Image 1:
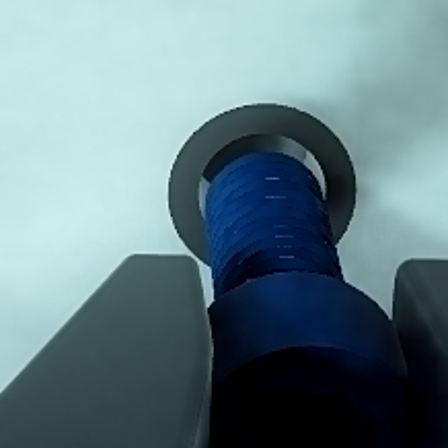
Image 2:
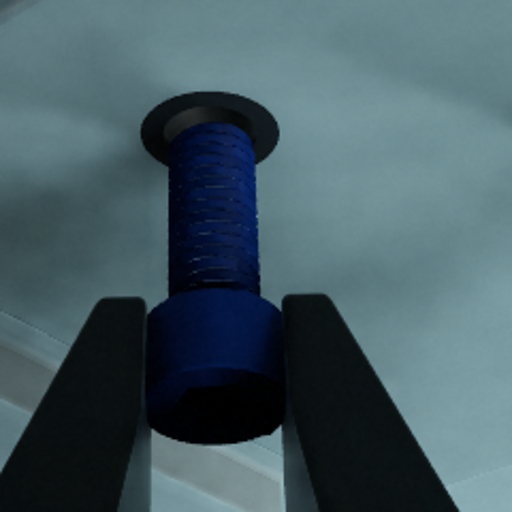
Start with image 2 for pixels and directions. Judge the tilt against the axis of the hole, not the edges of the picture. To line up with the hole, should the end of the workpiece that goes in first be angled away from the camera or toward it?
toward
